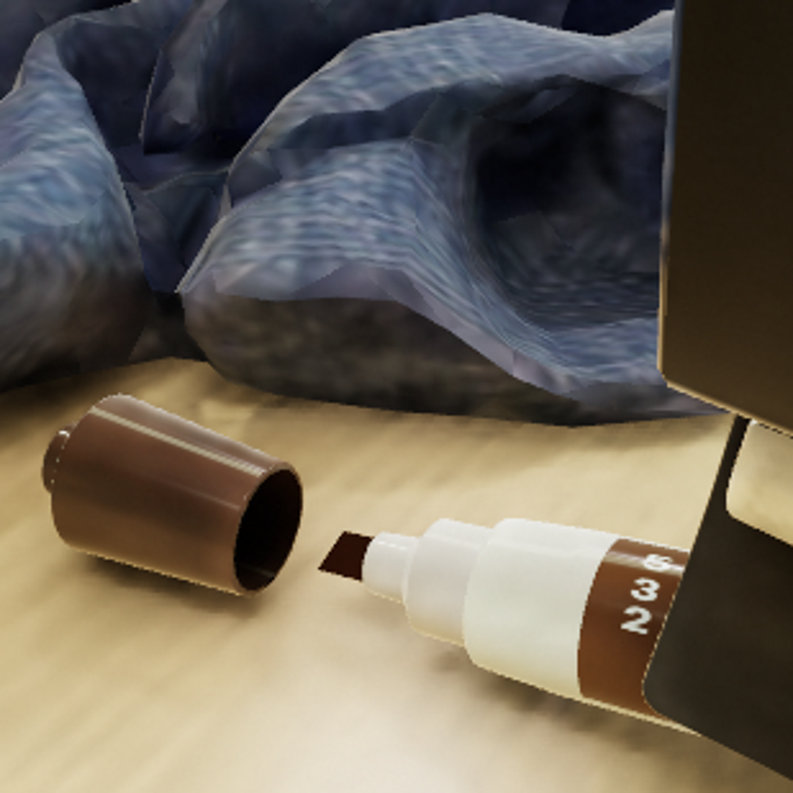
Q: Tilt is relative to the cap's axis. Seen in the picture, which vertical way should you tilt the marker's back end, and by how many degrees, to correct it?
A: Down, 4°
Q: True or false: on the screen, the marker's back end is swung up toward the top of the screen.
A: True
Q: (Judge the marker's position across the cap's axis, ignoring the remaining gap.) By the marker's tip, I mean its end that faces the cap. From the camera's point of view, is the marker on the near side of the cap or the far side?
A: The far side.
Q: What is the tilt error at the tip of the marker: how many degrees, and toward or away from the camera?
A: 4° away from the camera
